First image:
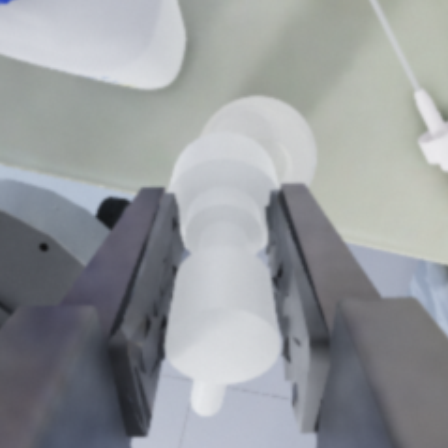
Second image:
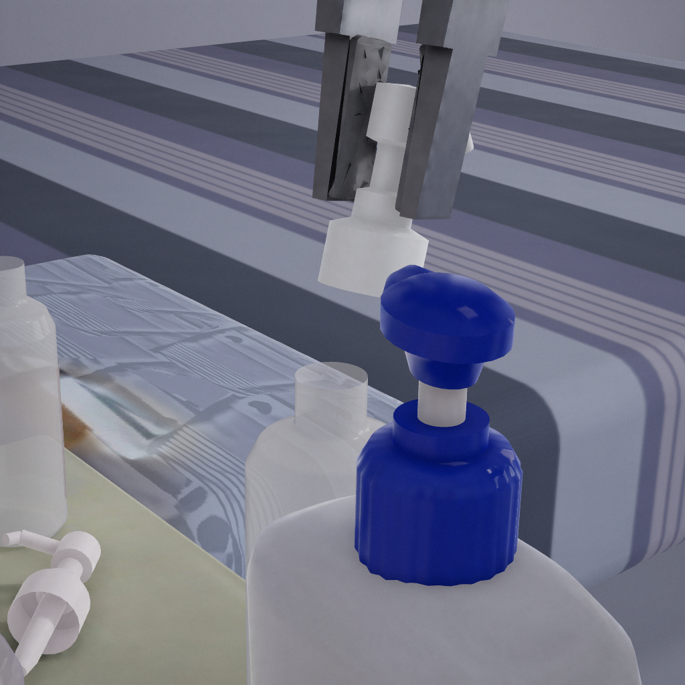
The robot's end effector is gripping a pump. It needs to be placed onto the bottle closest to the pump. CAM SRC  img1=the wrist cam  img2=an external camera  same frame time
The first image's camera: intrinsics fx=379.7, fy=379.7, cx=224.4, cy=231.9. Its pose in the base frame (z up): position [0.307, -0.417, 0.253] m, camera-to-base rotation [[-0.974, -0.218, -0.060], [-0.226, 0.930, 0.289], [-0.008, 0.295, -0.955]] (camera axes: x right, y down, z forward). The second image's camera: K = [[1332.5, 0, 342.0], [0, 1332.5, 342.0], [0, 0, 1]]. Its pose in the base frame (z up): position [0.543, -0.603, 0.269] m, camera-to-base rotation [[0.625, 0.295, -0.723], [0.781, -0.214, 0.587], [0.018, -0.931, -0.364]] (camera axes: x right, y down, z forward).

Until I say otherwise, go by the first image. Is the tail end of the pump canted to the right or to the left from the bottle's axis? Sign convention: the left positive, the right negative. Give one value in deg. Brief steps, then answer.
Leading end at [224, 180]
50 mm back along its center line: [219, 354]
If it were straight, that would be at [221, 250]
The difference has a component of 2.8 px to the left
At about 7.78 px/mm, that's 2.8 / 7.78 = 0.4 mm
Its tail end leans asin(0.4 / 50) = 0° that way
Final answer: 0

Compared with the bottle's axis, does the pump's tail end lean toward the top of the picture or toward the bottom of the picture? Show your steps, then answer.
Leading end at [224, 180]
50 mm back along its center line: [219, 354]
If it were straight, that would be at [221, 250]
The difference has a component of 113.6 px toward the bottom of the picture
At about 6.99 px/mm, that's 113.6 / 6.99 = 16.3 mm
Its tail end leans asin(16.3 / 50) = 19° that way, so its leading end points toward the top of the picture
Final answer: Down

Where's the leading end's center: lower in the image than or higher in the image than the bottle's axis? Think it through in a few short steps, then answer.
Leading end at [224, 180], bottle at [258, 164]
Gap along the axis ≈ 39.4 mm
Pushed straight on, it lands at [225, 161]
Its miss has a component of 2.6 px toward the top of the picture
Scale that way ≈ 2.93 px/mm
Offset = 2.6 / 2.93 = 0.9 mm
Final answer: Higher
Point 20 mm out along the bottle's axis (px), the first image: [263, 173]
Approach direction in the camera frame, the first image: [0.01, -0.29, 0.96]
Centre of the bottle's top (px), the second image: [330, 422]
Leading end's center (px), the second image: [366, 291]
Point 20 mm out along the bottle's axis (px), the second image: [331, 352]
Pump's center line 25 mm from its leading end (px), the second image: [389, 193]
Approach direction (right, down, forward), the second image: [-0.02, 0.93, 0.36]
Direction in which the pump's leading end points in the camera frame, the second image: [-0.22, 0.97, 0.11]
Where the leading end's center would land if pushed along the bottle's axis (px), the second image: [362, 435]
